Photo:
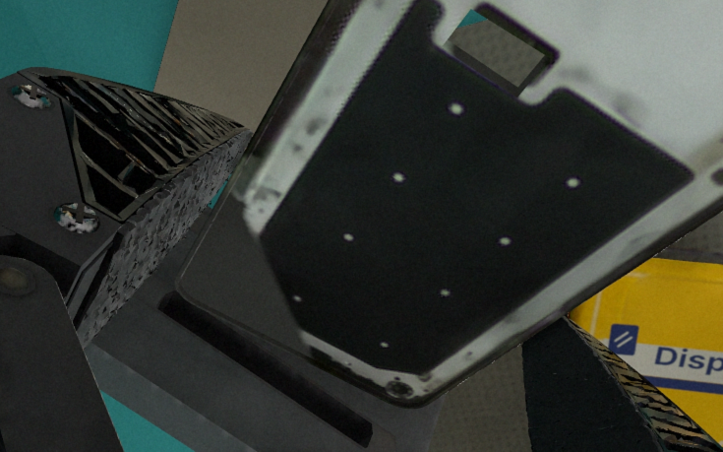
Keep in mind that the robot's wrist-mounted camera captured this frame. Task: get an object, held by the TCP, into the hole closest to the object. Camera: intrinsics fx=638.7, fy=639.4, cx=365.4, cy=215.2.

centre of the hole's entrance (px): (269, 368)
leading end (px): (296, 350)
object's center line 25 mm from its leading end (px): (337, 309)
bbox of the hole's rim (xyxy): [154, 287, 375, 449]
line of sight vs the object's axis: 34 degrees
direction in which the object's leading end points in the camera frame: [-0.48, 0.56, 0.68]
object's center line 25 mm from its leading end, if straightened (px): (336, 310)
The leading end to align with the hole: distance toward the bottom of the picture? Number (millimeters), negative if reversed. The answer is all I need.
-8.5
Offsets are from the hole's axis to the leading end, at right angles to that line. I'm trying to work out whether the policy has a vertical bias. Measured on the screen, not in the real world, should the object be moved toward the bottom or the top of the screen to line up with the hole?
Top
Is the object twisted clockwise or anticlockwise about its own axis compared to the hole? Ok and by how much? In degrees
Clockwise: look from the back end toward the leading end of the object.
9 degrees anticlockwise
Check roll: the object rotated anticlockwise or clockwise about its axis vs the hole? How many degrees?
9 degrees anticlockwise
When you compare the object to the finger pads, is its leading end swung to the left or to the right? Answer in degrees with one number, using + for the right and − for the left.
-1
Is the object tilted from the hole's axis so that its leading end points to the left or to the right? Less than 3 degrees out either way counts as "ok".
ok
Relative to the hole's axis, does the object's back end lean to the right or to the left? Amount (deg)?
1 degree right
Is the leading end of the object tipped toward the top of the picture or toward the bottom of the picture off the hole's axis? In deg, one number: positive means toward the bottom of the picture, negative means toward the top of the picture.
1
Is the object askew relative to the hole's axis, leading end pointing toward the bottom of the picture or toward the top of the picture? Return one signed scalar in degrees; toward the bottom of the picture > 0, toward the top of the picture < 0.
1
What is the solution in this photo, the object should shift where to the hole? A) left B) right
B
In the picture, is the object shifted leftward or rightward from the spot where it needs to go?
It's shifted leftward.
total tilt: 1 degree
